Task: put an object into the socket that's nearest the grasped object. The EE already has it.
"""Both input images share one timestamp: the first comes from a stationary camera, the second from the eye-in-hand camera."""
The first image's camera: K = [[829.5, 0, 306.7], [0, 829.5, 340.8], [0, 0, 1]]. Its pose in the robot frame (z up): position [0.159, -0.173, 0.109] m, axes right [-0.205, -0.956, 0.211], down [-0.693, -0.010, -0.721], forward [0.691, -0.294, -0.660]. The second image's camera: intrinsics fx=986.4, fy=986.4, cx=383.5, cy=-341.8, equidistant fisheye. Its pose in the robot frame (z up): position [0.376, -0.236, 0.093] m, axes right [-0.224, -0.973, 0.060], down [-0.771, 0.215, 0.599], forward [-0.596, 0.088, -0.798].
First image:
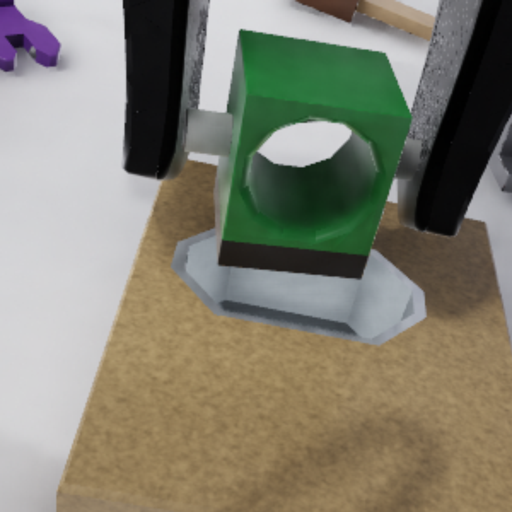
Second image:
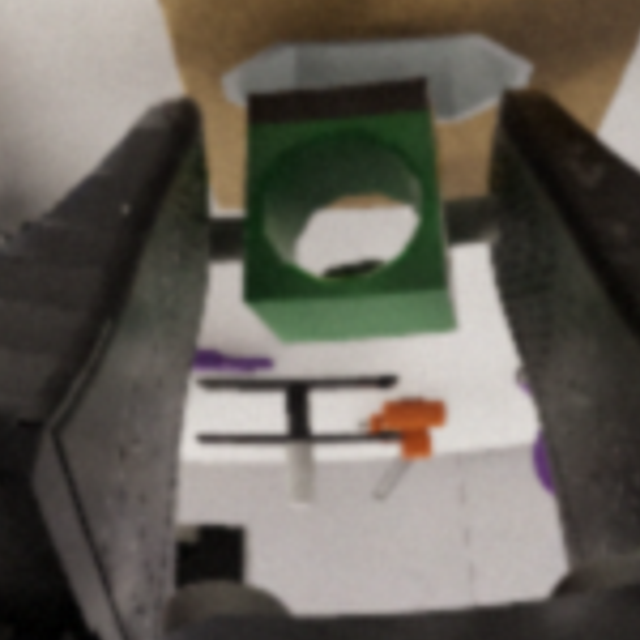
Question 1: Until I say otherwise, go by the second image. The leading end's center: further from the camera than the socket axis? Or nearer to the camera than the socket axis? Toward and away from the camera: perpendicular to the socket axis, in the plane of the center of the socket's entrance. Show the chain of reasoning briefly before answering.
The second image: leading end at [348, 119], socket at [377, 85]
The first image: leading end at [284, 235], socket at [301, 279]
Let g be the gap along the axis, d the offset away from the second image's camera, and s the offset to the right in the second image
s ≈ -4.0 mm
In the second image it looks 4.3 mm out along the axis: 0.88 g + 0.47 d + 0.01 s = 4.3
In the first image it looks 6.1 mm out along the axis: 0.8 g - 0.6 d + 0.09 s = 6.1
Solving: g = 6.2 mm, d = -2.4 mm
So: nearer

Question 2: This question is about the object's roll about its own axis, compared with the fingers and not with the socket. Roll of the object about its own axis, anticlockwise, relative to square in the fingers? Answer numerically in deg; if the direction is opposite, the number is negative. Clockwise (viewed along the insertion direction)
9

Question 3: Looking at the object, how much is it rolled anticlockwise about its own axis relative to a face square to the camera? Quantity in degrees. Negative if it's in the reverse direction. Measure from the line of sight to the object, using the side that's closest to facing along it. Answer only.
8
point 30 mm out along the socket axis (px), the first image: [346, 110]
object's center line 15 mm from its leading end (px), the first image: [304, 151]
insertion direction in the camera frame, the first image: [-0.21, 0.72, 0.66]
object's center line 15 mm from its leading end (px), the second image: [353, 225]
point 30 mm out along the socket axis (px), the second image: [392, 296]
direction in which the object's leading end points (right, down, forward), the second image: [-0.06, -0.59, 0.80]
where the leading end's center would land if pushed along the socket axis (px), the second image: [346, 78]
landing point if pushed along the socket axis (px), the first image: [277, 265]
